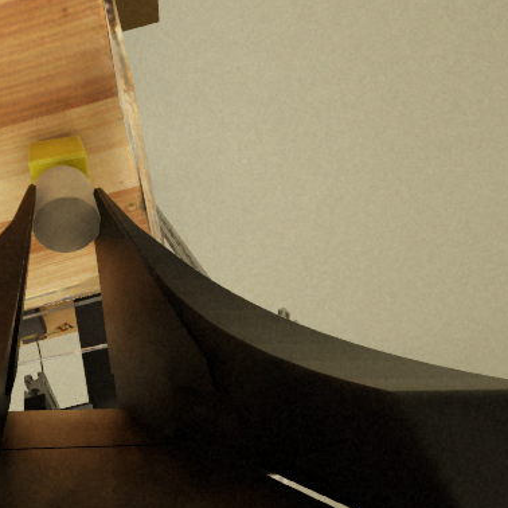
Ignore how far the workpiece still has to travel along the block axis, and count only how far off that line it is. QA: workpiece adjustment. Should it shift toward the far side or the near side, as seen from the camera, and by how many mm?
Near side, 3.1 mm
